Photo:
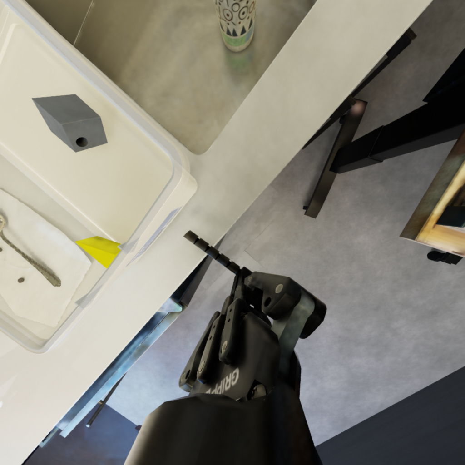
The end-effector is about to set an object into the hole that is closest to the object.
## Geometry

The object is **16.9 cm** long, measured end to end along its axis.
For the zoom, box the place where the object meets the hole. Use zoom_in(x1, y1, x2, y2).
zoom_in(40, 80, 270, 310)
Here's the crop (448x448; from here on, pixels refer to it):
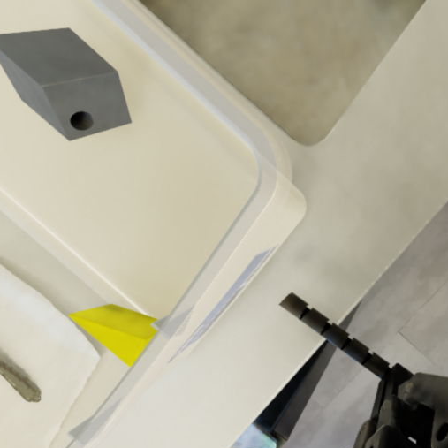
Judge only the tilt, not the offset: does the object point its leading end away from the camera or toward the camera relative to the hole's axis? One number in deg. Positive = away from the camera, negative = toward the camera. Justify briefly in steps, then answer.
If it were straight, the object would be seen about 82° from end-on
It's seen about 81° from end-on
Its back end leans 82 - 81 = 1° toward the camera, so its leading end points away from the camera
Answer: 1
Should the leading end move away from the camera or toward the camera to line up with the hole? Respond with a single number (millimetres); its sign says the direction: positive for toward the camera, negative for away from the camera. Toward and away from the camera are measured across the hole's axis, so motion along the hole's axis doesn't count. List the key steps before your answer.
Leading end at (284, 297), hole at (82, 121)
Gap along the axis ≈ 148.0 mm
Pushed straight in, it lands at (82, 120)
Its miss has a component of 0.8 px toward the camera
Scale that way ≈ 1.87 px/mm
Offset = 0.8 / 1.87 = 0.4 mm
Answer: -0.4
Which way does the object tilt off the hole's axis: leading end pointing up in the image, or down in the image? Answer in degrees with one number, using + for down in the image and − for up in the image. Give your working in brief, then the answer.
Leading end at (284, 297)
50 mm back along its center line: (351, 346)
If it were straight, that would be at (346, 352)
The difference has a component of 7.5 px up in the image
At about 1.66 px/mm, that's 7.5 / 1.66 = 4.5 mm
Its back end leans asin(4.5 / 50) = 5° that way, so its leading end points down in the image
Answer: 5
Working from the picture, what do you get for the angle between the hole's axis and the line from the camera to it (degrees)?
46°
